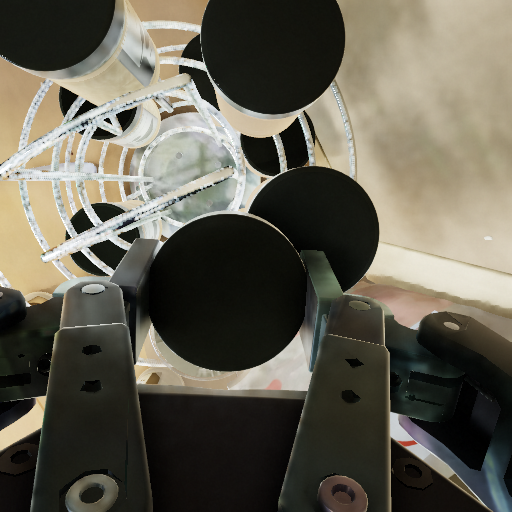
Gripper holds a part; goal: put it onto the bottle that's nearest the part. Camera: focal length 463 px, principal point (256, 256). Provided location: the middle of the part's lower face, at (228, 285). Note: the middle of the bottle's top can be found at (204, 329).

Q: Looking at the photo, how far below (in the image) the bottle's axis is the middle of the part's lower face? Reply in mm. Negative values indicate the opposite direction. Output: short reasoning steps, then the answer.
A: Leading end at (228, 285), bottle at (204, 329)
Gap along the axis ≈ 27.1 mm
Pushed straight on, it lands at (230, 269)
Its miss has a component of 59.9 px up in the image
Scale that way ≈ 2.69 px/mm
Offset = 59.9 / 2.69 = 22.3 mm
Final answer: -22.3

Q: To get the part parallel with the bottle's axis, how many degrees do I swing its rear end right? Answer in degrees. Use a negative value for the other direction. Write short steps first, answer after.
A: Leading end at (228, 285)
10 mm back along its center line: (228, 293)
If it were straight, that would be at (227, 293)
The difference has a component of 0.5 px right
At about 3.58 px/mm, that's 0.5 / 3.58 = 0.1 mm
Its rear end leans asin(0.1 / 10) = 1° that way, so its leading end points left
Final answer: -1

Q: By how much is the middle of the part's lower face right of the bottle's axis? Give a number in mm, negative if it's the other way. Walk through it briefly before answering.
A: Leading end at (228, 285), bottle at (204, 329)
Gap along the axis ≈ 27.1 mm
Pushed straight on, it lands at (230, 269)
Its miss has a component of 26.1 px right
Scale that way ≈ 2.77 px/mm
Offset = 26.1 / 2.77 = 9.4 mm
Final answer: 9.4

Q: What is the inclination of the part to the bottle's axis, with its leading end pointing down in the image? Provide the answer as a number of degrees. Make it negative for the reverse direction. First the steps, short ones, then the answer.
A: Leading end at (228, 285)
10 mm back along its center line: (228, 293)
If it were straight, that would be at (227, 293)
The difference has a component of 0.4 px down in the image
At about 3.49 px/mm, that's 0.4 / 3.49 = 0.1 mm
Its rear end leans asin(0.1 / 10) = 1° that way, so its leading end points up in the image
Final answer: -1

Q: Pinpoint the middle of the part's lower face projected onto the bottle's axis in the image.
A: (198, 356)
